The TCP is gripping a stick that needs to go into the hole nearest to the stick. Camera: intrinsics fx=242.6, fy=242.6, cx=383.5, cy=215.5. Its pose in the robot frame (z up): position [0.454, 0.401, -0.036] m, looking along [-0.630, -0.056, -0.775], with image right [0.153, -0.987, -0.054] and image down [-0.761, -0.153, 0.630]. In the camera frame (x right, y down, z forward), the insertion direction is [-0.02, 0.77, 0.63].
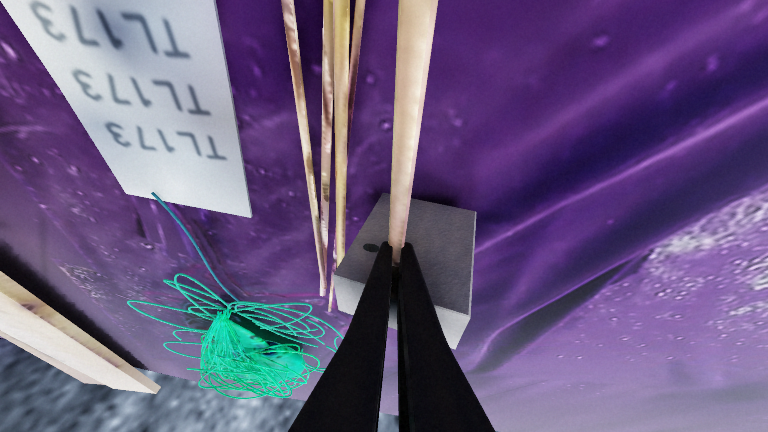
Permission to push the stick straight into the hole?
No. Tilt the stick's rear end 19° away from the camera, pivoting on its leading end. Shift the stick 8.8 mm left and 7.9 mm away from the camera. Then slide it straight in.

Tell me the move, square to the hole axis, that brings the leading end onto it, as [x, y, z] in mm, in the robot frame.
[-1.2, 9.0, -7.5]

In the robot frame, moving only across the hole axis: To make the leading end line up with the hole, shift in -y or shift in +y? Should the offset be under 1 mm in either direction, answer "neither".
+y

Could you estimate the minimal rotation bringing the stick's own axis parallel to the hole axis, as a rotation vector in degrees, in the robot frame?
[-3, 19, -1]
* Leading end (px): x=394, y=262
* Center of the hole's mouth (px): x=371, y=247
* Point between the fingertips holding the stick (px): x=396, y=251
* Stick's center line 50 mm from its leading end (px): x=403, y=164
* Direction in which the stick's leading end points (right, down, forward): [0.01, 0.52, 0.85]
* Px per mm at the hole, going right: 2.6

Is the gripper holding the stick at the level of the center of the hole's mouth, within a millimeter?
Yes
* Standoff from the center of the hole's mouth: 1.0 mm
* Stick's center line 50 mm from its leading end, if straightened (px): x=405, y=119
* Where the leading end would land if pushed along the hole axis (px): x=394, y=264
